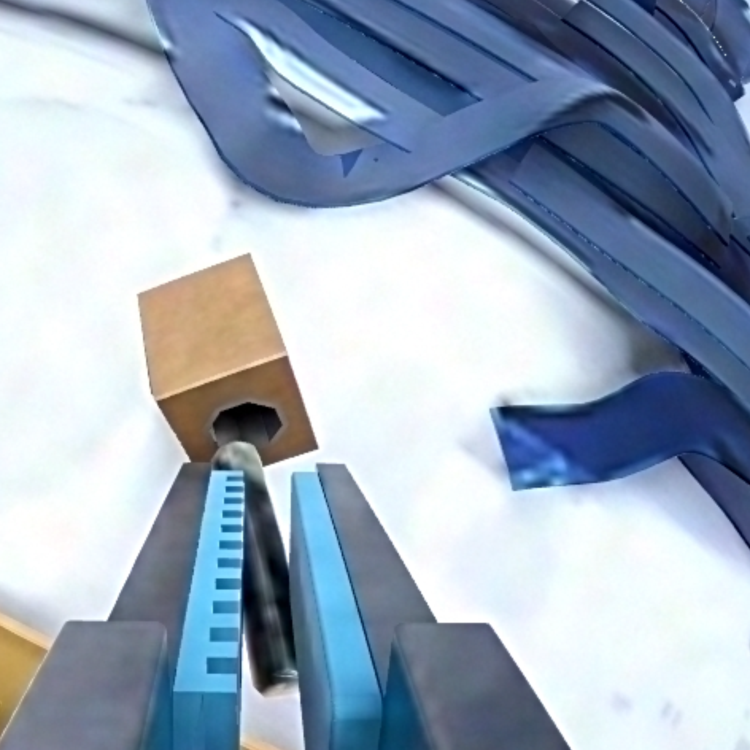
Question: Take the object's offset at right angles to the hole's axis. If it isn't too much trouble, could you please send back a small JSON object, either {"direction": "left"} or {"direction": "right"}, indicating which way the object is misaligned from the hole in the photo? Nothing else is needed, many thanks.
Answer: {"direction": "left"}
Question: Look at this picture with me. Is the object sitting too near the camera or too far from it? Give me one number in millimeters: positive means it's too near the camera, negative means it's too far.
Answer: -1.9 mm
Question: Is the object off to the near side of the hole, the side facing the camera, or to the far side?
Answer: far
